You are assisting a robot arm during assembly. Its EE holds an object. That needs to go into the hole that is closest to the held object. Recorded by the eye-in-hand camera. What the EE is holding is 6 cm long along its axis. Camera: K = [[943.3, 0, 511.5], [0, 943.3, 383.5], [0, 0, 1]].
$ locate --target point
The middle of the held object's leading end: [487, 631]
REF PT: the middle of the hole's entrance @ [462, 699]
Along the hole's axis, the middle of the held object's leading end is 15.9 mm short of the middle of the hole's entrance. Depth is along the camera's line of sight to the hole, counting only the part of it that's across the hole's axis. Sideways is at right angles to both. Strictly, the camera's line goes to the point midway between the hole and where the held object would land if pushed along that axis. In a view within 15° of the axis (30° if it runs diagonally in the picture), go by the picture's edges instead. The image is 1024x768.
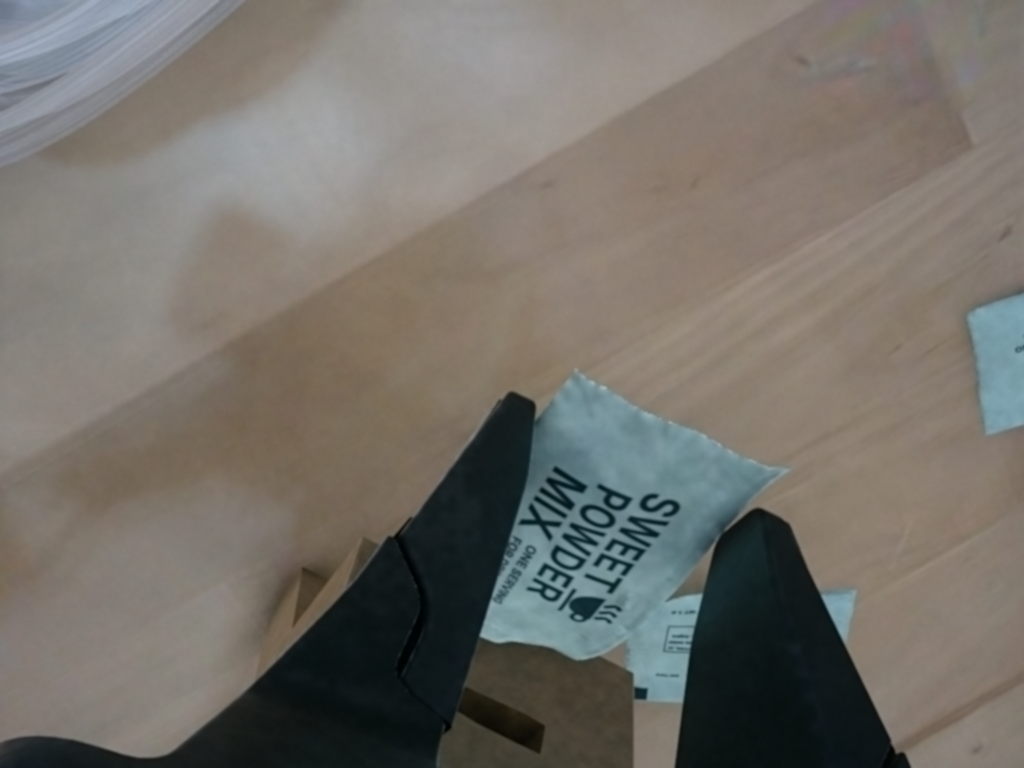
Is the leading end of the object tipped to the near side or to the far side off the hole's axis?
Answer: Far side
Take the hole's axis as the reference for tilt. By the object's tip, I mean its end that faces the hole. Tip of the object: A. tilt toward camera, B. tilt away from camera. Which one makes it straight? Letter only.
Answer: A
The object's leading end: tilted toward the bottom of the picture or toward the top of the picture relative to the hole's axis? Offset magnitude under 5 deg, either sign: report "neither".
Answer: neither
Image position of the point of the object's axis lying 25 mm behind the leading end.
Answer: [558, 559]
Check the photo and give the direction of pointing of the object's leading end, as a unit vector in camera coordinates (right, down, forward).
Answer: [-0.43, 0.60, 0.67]
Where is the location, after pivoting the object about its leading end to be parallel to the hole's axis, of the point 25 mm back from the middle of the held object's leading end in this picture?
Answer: [571, 545]
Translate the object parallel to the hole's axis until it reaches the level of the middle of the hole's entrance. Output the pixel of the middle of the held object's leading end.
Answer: [440, 678]
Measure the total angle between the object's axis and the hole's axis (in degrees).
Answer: 10
